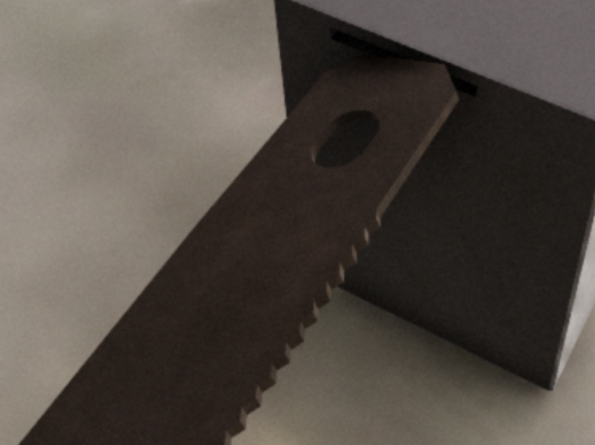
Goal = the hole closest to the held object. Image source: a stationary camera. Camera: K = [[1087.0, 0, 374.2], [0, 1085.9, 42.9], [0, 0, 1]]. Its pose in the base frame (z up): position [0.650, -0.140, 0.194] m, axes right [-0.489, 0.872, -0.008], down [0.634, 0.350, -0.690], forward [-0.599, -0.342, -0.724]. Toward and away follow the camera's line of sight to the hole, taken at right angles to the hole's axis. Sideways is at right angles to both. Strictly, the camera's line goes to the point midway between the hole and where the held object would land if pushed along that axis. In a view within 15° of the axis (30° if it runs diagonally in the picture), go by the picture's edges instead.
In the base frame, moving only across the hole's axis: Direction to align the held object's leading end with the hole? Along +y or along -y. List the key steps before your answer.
Move right ≈ -0.7 mm, along [0.00, 0.92, -0.39]
Move to the far side ≈ 0.8 mm, along [0.00, -0.39, -0.92]
y: -0.7 × 0.92 + 0.8 × -0.39 = -1.0 mm
Final answer: -y
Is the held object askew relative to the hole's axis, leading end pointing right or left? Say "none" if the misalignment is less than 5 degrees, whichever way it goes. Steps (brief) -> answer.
Leading end at (406,63)
50 mm back along its center line: (207,330)
If it were straight, that would be at (209,331)
The difference has a component of 1.8 px left
At about 8.33 px/mm, that's 1.8 / 8.33 = 0.2 mm
Its tail end leans asin(0.2 / 50) = 0° that way
Final answer: none
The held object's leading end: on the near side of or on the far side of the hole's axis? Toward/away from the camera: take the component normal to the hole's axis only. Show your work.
Leading end at (406,63), hole at (401,61)
Gap along the axis ≈ 0.3 mm
Pushed straight in, it lands at (407,61)
Its miss has a component of 3.1 px to the near side
Scale that way ≈ 4.06 px/mm
Offset = 3.1 / 4.06 = 0.8 mm
Final answer: Near side
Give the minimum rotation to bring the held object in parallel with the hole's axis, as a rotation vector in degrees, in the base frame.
[0, 0, 0]
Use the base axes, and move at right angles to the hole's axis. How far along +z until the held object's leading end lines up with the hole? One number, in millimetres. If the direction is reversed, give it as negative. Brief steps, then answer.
Move right ≈ -0.7 mm, along [0.00, 0.92, -0.39]
Move to the far side ≈ 0.8 mm, along [0.00, -0.39, -0.92]
z: -0.7 × -0.39 + 0.8 × -0.92 = -0.5 mm
Final answer: -0.5
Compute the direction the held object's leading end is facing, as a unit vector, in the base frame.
[-1.00, 0.01, 0.00]
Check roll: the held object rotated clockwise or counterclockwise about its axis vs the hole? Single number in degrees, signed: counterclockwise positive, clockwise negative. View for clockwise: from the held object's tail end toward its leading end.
20
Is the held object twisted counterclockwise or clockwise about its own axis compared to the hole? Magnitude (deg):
20 degrees counterclockwise
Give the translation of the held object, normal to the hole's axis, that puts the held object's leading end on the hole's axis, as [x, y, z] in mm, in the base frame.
[0.0, -0.9, -0.4]
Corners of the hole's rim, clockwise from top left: (329,27), (477,86), (476,97), (330,38)
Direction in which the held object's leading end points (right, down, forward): [0.49, -0.63, 0.60]
